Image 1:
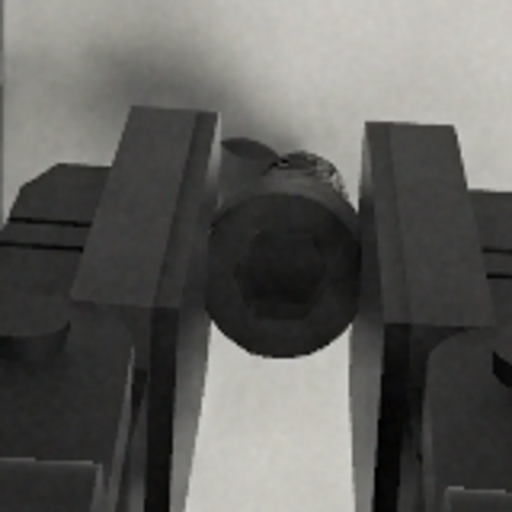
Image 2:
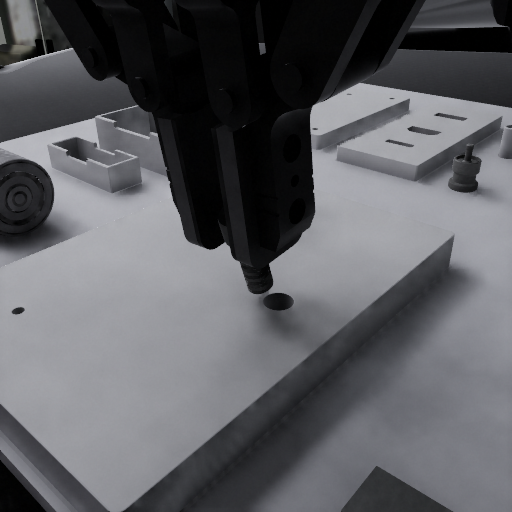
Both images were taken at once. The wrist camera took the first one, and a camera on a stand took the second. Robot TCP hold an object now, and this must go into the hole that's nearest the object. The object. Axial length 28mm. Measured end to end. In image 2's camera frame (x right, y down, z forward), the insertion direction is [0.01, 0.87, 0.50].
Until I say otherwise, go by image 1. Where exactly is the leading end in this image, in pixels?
(301, 197)

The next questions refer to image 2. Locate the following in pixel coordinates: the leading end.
(260, 285)

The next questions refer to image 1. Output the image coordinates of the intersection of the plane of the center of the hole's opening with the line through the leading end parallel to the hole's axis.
(304, 175)

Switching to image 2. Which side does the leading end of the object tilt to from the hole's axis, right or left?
right

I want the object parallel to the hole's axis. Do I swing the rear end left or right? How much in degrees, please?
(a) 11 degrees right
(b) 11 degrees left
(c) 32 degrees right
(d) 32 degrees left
a

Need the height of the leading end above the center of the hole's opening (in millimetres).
4.0

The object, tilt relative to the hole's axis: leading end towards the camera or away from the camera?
away

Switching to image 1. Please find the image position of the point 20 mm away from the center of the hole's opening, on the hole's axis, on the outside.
(213, 303)

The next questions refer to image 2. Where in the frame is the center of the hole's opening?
(278, 301)

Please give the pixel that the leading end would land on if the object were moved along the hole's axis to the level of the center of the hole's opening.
(260, 296)

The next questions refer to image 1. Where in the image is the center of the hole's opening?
(240, 185)

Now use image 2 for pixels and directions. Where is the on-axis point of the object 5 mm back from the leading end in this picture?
(257, 273)

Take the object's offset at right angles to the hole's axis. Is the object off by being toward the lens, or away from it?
Away from the lens, 2.6 mm.

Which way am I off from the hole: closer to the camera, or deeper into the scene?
Deeper into the scene.

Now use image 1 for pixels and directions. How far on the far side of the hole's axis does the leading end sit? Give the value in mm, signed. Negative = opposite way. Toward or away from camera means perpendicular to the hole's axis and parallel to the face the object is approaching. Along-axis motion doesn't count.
-2.2

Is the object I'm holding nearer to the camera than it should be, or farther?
It's nearer than it should be.

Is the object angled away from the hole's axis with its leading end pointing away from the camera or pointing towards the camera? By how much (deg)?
16 degrees away

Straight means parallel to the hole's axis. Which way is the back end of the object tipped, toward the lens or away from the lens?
Toward the lens
